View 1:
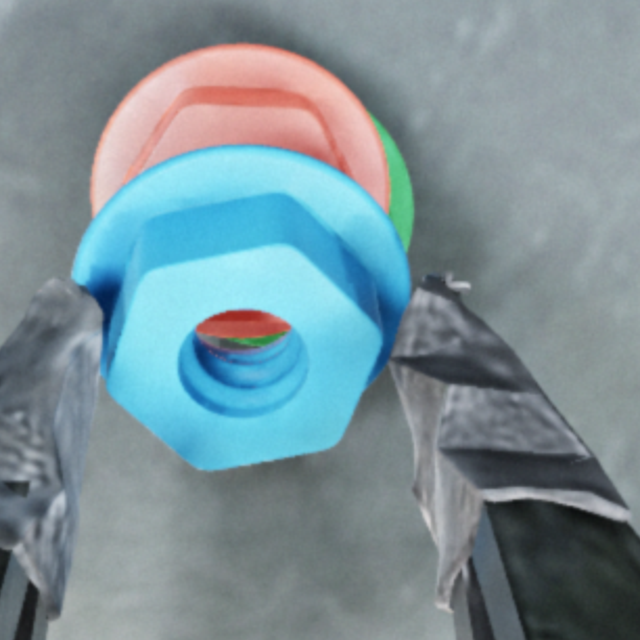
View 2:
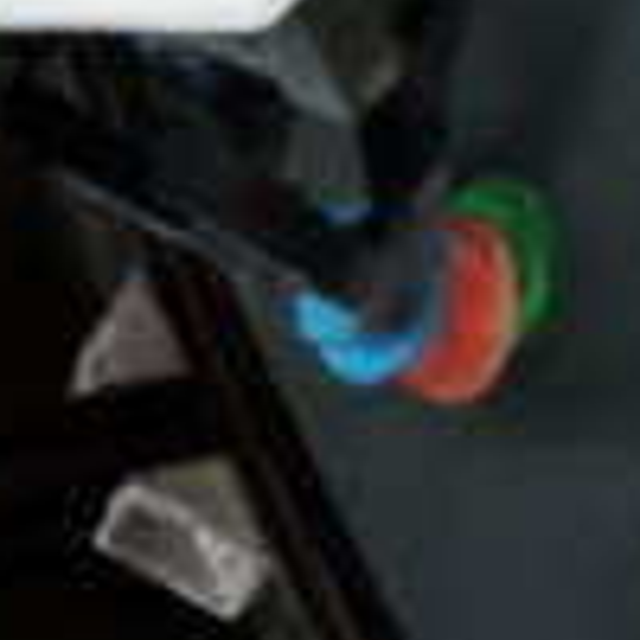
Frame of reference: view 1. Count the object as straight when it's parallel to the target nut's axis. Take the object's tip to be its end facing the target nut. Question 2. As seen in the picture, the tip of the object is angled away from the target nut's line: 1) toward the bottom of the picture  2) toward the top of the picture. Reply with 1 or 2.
2
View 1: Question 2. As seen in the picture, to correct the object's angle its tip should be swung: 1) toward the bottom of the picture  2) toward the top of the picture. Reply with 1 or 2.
1
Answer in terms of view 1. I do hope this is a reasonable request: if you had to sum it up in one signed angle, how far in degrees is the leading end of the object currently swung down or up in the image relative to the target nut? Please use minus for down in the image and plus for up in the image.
+16°
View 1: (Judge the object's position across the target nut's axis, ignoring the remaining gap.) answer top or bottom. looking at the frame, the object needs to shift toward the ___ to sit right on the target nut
top
